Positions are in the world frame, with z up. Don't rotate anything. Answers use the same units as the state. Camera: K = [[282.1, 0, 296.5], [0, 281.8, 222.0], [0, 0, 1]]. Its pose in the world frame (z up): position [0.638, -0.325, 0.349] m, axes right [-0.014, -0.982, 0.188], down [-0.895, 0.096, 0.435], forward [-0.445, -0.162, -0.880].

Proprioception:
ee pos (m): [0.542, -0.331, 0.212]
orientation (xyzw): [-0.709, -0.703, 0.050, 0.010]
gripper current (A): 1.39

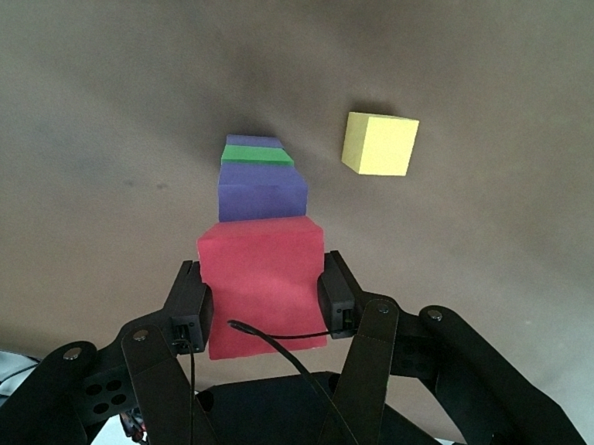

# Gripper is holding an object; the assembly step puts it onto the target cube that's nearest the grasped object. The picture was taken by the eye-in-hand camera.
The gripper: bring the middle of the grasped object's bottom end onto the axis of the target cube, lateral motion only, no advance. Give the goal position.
[0.564, -0.332, 0.212]
